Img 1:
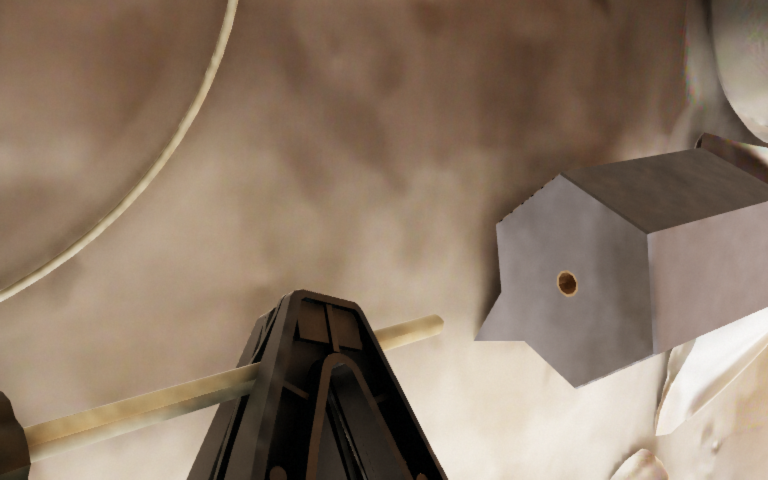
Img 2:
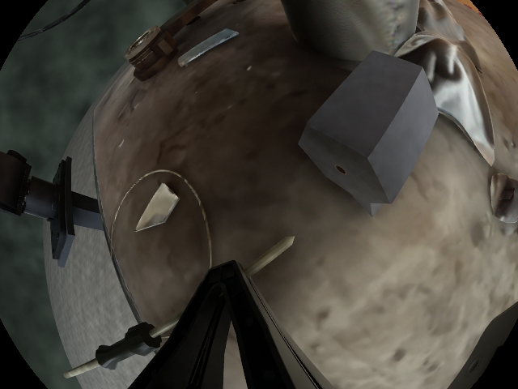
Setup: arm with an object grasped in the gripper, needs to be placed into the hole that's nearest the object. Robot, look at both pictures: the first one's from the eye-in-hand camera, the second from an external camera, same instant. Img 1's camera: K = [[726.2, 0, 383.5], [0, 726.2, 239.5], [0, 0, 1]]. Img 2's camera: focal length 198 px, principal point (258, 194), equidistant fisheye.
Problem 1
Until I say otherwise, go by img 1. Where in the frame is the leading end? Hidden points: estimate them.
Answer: (444, 321)
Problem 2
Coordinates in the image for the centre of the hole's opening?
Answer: (567, 283)
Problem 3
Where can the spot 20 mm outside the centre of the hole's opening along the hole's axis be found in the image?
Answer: (498, 304)
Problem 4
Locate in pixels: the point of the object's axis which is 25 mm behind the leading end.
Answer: (354, 348)
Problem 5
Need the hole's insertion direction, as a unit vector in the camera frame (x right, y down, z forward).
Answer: [0.81, -0.17, 0.56]
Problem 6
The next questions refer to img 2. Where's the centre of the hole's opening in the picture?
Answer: (340, 169)
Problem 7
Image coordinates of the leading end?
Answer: (294, 235)
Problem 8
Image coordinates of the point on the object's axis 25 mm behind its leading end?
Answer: (243, 275)
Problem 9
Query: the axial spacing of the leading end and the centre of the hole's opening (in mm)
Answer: 30.6
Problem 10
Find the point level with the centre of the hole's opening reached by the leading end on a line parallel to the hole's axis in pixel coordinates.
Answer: (344, 175)
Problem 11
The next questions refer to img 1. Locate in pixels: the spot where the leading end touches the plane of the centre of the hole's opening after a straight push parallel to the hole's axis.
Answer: (553, 288)
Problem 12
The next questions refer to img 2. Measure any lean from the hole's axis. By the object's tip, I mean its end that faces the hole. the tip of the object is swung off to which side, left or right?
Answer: right
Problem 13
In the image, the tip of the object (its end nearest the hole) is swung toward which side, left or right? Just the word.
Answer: right
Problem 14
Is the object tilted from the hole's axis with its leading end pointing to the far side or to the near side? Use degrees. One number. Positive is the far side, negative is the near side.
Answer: 11
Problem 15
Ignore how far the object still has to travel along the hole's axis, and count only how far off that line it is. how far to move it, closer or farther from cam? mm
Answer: closer, 3.1 mm
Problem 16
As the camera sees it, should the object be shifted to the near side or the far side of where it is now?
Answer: the near side
